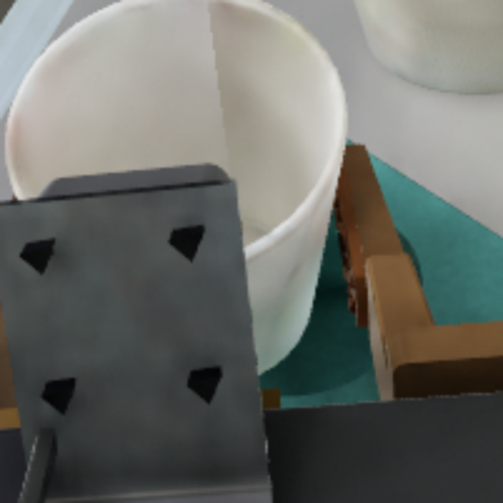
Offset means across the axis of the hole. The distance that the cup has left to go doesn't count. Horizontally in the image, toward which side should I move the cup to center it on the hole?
The right.
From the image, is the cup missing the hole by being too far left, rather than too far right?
Yes
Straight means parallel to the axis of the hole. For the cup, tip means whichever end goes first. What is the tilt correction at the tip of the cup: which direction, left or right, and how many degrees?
Right, 7°
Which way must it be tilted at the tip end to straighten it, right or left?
right
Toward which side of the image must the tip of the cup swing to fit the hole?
Right
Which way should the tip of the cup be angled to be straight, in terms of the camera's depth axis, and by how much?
Toward the camera, 20°
